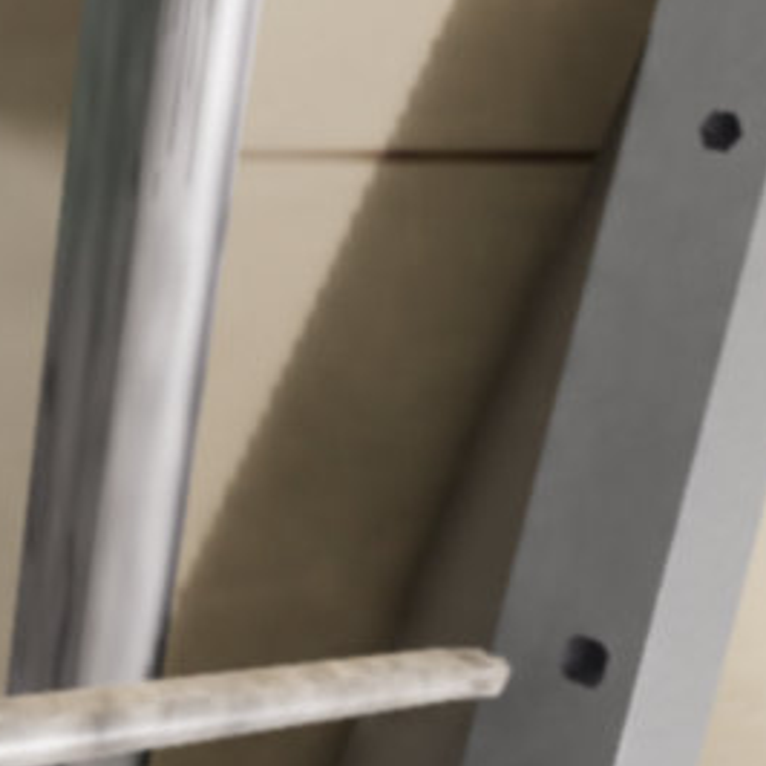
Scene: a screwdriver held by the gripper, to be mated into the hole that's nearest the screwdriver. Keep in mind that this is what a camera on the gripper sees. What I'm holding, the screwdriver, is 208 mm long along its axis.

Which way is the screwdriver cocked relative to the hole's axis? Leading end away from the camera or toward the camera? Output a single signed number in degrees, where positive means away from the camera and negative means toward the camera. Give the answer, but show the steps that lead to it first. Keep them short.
If it were straight, the screwdriver would be seen about 27° from end-on
It's seen about 26° from end-on
Its rear end leans 27 - 26 = 1° toward the camera, so its leading end points away from the camera
=> 1

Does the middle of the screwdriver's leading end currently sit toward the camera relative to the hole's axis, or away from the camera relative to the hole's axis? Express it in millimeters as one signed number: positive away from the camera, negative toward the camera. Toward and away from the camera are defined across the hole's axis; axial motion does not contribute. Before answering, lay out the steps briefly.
Leading end at x=505, y=670, hole at x=584, y=661
Gap along the axis ≈ 31.7 mm
Pushed straight in, it lands at x=616, y=659
Its miss has a component of 32.8 px toward the camera
Scale that way ≈ 7.2 px/mm
Offset = 32.8 / 7.2 = 4.6 mm
=> -4.6
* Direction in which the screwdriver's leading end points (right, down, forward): [0.62, 0.14, 0.77]
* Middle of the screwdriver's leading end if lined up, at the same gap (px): x=470, y=672
